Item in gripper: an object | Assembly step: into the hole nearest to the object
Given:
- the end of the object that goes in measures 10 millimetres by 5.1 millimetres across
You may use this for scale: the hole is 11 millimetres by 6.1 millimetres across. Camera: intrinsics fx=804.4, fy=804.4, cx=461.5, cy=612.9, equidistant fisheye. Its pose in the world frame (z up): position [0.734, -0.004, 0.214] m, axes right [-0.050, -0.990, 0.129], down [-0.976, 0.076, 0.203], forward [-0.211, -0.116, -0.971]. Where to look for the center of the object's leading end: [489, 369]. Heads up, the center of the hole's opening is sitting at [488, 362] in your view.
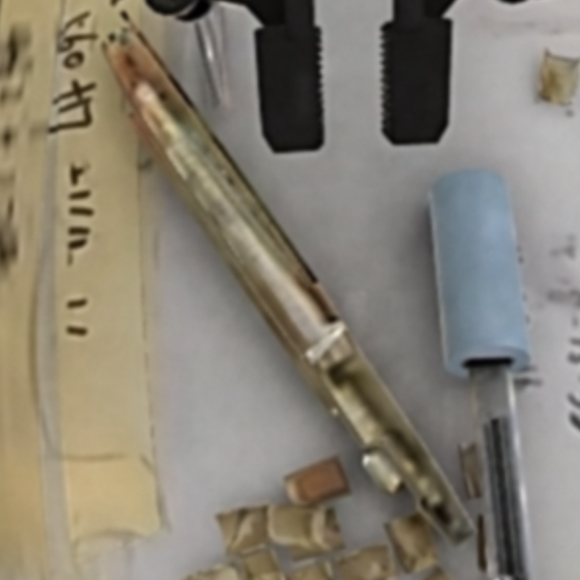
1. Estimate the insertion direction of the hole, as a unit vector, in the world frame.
[0.95, 0.00, -0.30]
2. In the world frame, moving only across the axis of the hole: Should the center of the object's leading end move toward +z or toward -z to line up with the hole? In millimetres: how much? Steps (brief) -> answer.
Move to the right ≈ -0.2 mm, along [0.05, -0.98, 0.17]
Move away from the viewer ≈ -2.2 mm, along [-0.30, -0.18, -0.94]
z: -0.2 × 0.17 + -2.2 × -0.94 = 2.0 mm
=> 2.0 mm +z
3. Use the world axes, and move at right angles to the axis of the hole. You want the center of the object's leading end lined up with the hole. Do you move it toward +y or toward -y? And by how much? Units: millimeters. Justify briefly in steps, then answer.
Move to the right ≈ -0.2 mm, along [0.05, -0.98, 0.17]
Move away from the viewer ≈ -2.2 mm, along [-0.30, -0.18, -0.94]
y: -0.2 × -0.98 + -2.2 × -0.18 = 0.6 mm
=> 0.6 mm +y
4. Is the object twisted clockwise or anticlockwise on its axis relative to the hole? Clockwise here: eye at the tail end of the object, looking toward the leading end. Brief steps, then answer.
Across its leading end, its midline runs from [468, 372] to [510, 367]
Matched to the hole, that would run from [468, 370] to [510, 369]
So it's rolled about 11° anticlockwise
=> Anticlockwise
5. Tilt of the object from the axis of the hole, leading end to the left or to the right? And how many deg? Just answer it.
0°
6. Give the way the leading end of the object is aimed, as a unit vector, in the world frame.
[0.96, 0.01, -0.29]
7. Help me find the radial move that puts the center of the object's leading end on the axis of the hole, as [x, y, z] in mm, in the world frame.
[0.6, 0.6, 2.0]
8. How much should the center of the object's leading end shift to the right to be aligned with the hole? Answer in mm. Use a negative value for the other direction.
-0.2
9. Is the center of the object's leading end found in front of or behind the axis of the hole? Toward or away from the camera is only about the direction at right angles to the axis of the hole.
Behind
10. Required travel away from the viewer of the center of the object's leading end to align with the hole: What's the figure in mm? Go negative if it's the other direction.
-2.2
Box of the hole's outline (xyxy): [464, 357, 512, 368]
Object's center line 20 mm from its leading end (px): [498, 449]
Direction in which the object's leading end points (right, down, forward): [-0.09, -0.99, 0.08]
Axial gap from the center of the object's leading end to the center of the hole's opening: 1.0 mm
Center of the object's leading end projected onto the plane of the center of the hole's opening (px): [489, 366]
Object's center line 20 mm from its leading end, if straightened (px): [498, 449]
